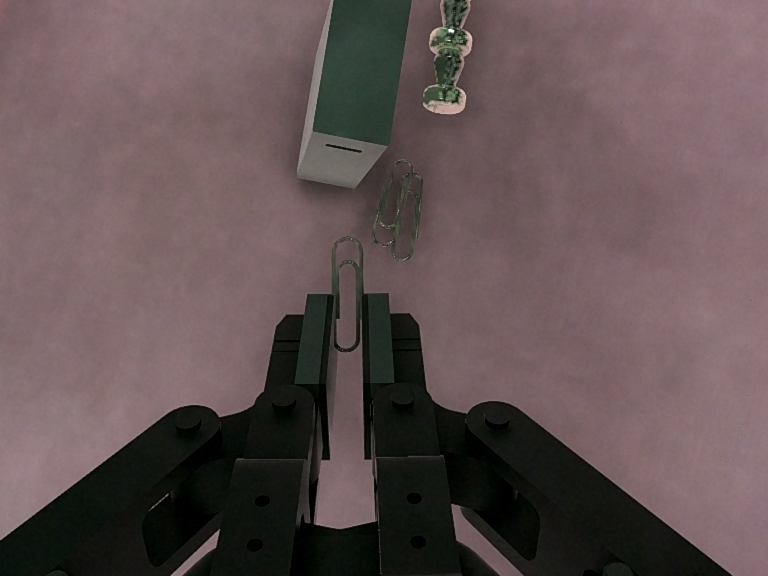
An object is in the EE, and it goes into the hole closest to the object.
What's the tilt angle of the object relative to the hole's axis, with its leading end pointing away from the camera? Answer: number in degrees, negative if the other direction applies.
4
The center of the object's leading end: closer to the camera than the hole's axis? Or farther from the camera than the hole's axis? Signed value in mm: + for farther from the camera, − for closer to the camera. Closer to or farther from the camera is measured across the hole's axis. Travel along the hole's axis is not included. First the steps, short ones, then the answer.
Leading end at (347, 236), hole at (343, 148)
Gap along the axis ≈ 22.6 mm
Pushed straight in, it lands at (361, 146)
Its miss has a component of 4.6 px closer to the camera
Scale that way ≈ 0.97 px/mm
Offset = 4.6 / 0.97 = 4.7 mm
Final answer: -4.7
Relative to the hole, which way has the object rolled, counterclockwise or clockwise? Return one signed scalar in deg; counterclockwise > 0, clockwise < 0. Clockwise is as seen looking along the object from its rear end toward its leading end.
15
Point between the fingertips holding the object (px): (348, 340)
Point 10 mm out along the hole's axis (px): (337, 187)
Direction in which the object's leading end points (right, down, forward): [-0.01, -0.99, 0.13]
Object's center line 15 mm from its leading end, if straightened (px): (337, 296)
